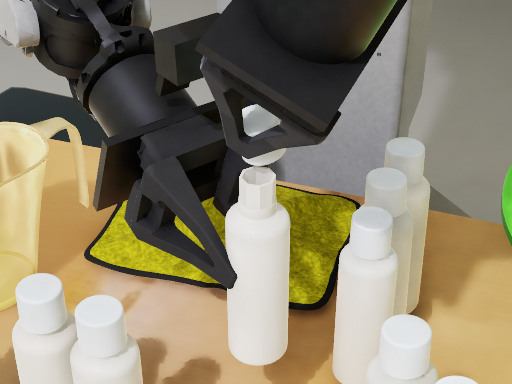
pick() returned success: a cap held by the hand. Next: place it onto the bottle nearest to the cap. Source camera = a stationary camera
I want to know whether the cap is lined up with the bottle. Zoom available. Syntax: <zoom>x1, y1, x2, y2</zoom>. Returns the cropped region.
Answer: <zoom>190, 100, 300, 210</zoom>
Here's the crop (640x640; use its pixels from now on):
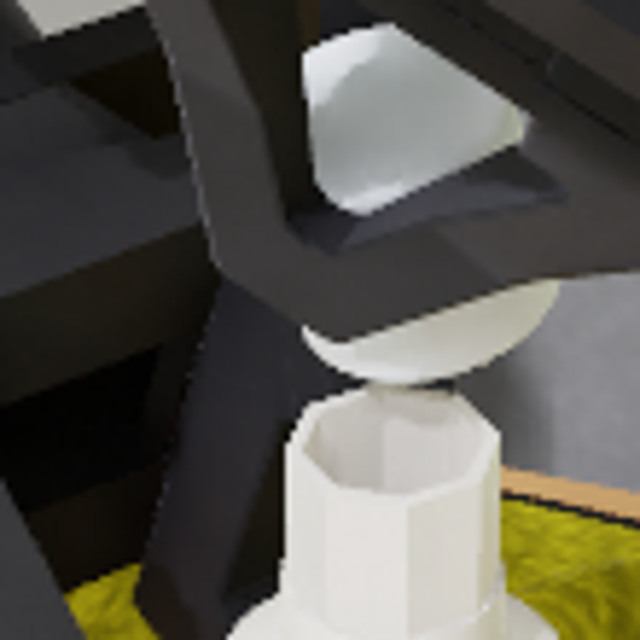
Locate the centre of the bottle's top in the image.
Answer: x=393, y=442
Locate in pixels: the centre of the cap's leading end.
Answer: x=431, y=291
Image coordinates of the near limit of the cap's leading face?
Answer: x=436, y=381
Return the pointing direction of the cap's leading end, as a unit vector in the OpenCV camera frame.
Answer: [0.23, 0.70, 0.68]
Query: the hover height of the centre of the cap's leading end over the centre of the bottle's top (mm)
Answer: 9.2 mm
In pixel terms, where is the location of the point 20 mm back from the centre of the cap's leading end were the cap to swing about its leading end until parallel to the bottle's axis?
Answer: x=432, y=106
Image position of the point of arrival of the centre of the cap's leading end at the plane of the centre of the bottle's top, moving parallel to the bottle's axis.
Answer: x=431, y=372
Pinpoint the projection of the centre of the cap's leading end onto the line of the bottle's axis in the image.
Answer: x=393, y=359
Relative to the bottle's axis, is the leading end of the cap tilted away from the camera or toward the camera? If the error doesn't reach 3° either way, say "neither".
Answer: away
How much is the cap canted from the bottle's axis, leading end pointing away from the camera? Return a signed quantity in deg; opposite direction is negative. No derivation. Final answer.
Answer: +9
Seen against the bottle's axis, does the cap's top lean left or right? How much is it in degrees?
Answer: left, 13°
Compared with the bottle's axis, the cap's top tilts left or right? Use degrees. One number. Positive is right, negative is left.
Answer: -13
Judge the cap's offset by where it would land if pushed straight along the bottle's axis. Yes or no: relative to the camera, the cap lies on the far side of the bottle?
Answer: Yes
